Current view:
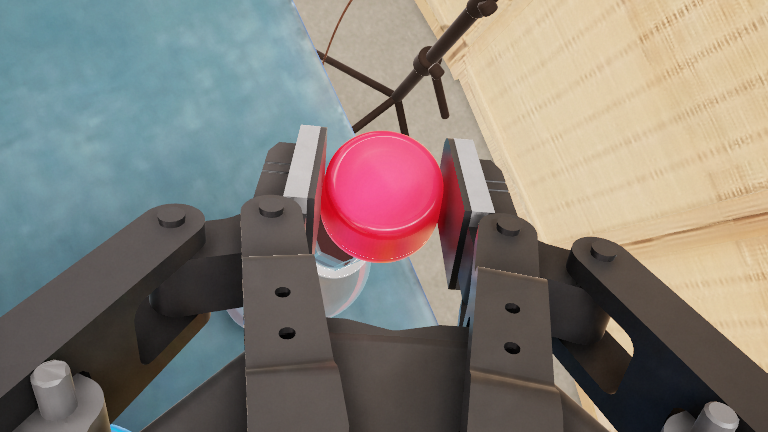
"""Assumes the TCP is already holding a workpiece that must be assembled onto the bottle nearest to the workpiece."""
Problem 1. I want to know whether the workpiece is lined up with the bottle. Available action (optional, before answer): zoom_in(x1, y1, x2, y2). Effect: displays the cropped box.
zoom_in(240, 120, 480, 360)
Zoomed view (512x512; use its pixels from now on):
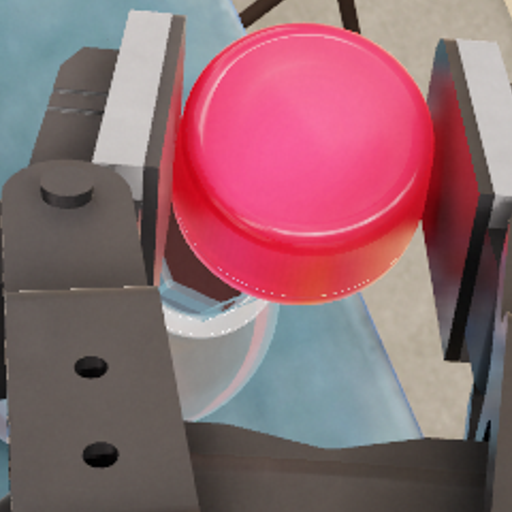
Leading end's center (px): (297, 186)
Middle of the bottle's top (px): (221, 234)
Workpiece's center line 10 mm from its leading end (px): (304, 154)
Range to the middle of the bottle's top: 23.3 cm
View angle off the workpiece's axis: 23°
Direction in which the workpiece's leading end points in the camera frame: [-0.09, 0.37, 0.92]
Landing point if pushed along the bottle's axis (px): (190, 263)
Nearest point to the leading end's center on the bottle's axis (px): (336, 148)
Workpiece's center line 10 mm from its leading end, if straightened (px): (321, 168)
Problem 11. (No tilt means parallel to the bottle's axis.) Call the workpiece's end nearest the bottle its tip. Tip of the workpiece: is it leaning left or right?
Right.
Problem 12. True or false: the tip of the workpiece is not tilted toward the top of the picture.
True
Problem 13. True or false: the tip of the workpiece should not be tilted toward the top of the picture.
False
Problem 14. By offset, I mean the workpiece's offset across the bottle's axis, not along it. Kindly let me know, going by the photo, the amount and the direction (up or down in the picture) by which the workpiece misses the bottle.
Down, 5 mm
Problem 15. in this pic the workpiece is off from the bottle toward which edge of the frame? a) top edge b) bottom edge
b
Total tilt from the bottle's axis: 15°
